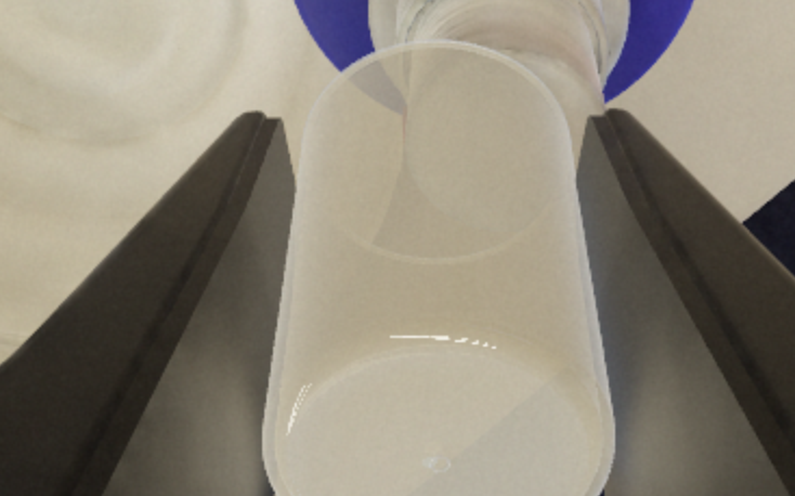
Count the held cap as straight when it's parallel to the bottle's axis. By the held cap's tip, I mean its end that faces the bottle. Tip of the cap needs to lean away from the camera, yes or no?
Yes
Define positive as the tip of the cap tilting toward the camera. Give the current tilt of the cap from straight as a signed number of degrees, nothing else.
5
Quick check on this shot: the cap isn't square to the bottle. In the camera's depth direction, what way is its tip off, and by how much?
Toward the camera, 5°
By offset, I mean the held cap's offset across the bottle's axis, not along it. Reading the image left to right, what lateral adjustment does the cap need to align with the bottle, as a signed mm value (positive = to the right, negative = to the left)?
+5.9 mm
